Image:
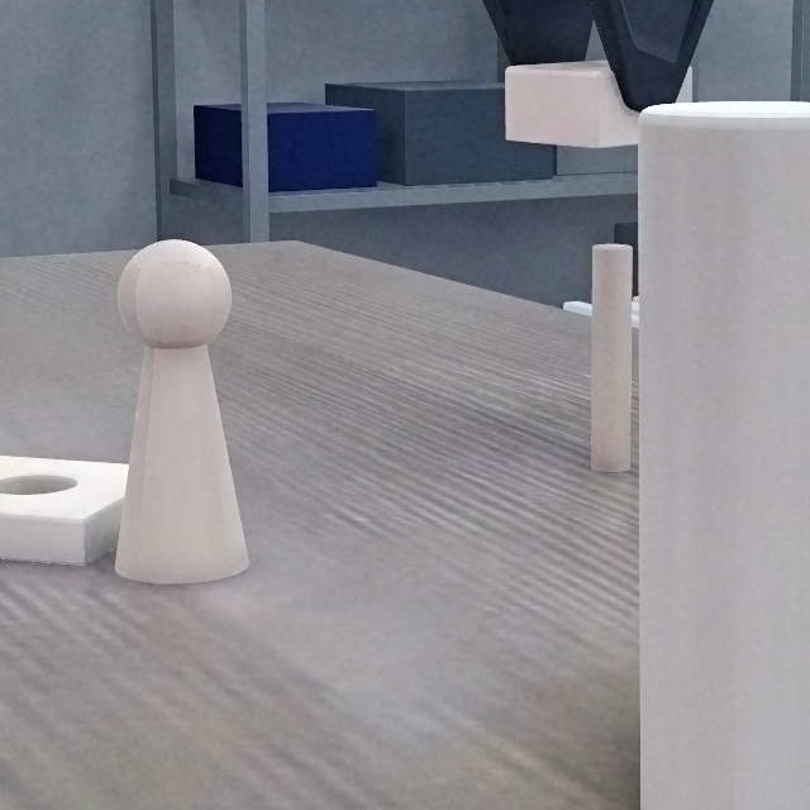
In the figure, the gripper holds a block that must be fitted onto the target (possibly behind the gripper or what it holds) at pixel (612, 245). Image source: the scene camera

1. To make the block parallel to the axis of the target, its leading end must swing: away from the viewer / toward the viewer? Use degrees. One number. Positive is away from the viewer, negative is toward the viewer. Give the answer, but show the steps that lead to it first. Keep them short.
If it were straight, the block would be seen about 86° from end-on
It's seen about 85° from end-on
Its rear end leans 86 - 85 = 1° toward the viewer, so its leading end points away from the viewer
Final answer: -1
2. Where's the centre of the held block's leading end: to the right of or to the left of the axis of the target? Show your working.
Leading end at [598, 139], target at [612, 245]
Gap along the axis ≈ 23.1 mm
Pushed straight on, it lands at [597, 246]
Its miss has a component of 14.5 px to the left
Scale that way ≈ 4.63 px/mm
Offset = 14.5 / 4.63 = 3.1 mm
Final answer: Left
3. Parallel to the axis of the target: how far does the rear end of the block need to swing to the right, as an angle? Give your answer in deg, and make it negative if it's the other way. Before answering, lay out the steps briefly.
Leading end at [598, 139]
10 mm back along its center line: [598, 92]
If it were straight, that would be at [599, 92]
The difference has a component of 0.5 px to the left
At about 4.7 px/mm, that's 0.5 / 4.7 = 0.1 mm
Its rear end leans asin(0.1 / 10) = 1° that way, so its leading end points to the right
Final answer: +1
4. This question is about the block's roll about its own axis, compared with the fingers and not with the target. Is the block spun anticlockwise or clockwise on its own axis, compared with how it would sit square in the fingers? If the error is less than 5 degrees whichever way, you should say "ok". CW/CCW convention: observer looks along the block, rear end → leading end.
ok
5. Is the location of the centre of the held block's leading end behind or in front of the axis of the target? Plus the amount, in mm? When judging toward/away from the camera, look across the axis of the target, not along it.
Unclear from this view: somewhere between 7.0 mm in front and 4.0 mm behind. A closer look or another angle would help.
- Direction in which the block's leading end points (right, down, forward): [0.02, 0.98, 0.22]
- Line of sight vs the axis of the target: 83 degrees
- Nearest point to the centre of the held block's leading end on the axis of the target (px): [613, 139]
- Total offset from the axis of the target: 3.4 mm
